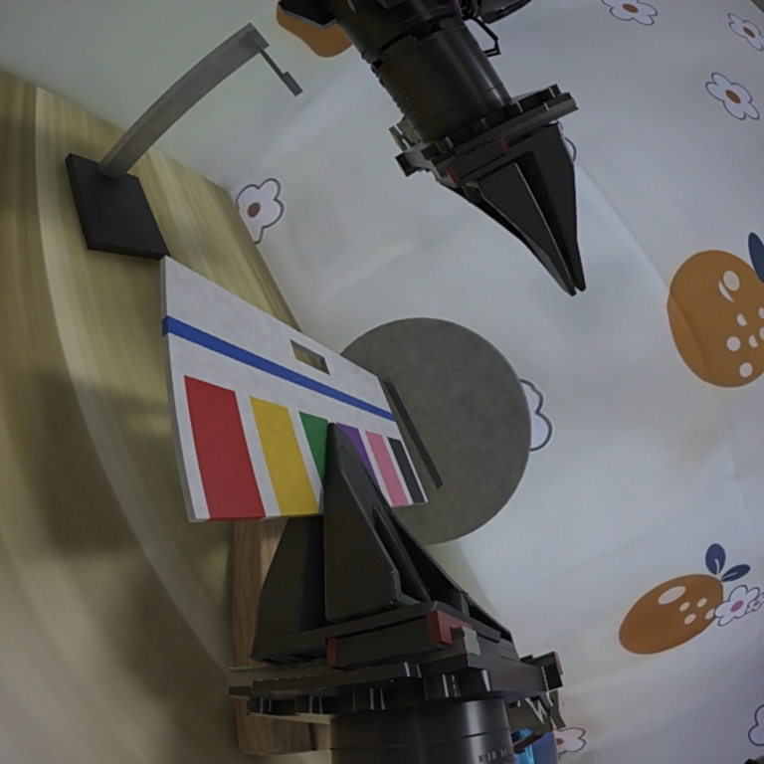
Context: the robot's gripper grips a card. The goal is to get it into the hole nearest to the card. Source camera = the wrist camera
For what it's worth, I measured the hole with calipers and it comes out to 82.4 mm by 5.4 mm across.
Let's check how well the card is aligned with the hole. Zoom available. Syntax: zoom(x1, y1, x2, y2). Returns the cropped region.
zoom(200, 220, 600, 620)
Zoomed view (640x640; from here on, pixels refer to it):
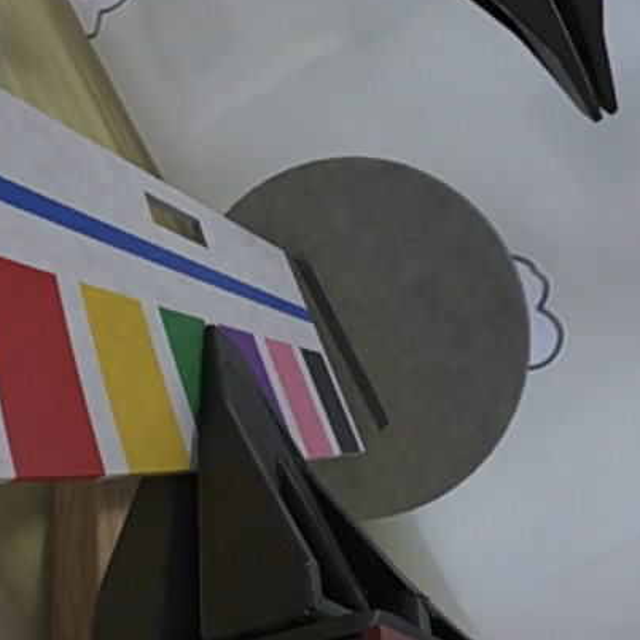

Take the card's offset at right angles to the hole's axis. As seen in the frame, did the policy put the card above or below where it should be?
Below

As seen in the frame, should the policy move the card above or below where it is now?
Above

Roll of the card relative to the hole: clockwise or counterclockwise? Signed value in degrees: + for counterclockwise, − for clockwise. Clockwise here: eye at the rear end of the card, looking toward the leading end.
-1.4

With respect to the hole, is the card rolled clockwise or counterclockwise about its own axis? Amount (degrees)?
1.4 degrees clockwise

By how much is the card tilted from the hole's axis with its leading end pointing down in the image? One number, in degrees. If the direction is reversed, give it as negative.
8.4

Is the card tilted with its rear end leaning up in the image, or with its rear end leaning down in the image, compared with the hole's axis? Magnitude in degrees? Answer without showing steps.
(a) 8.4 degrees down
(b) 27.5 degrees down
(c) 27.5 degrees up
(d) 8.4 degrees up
d
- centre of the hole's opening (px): (340, 339)
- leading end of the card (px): (318, 348)
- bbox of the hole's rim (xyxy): [291, 249, 391, 431]
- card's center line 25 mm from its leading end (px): (289, 339)
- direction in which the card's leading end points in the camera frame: [0.42, 0.24, 0.88]

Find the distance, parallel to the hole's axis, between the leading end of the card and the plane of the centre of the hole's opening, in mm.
Unclear at this size: probably 30 to 57 mm. A closer look would help.
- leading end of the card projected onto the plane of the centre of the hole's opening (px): (344, 345)
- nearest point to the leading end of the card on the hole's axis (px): (314, 342)
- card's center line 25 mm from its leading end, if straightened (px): (295, 351)
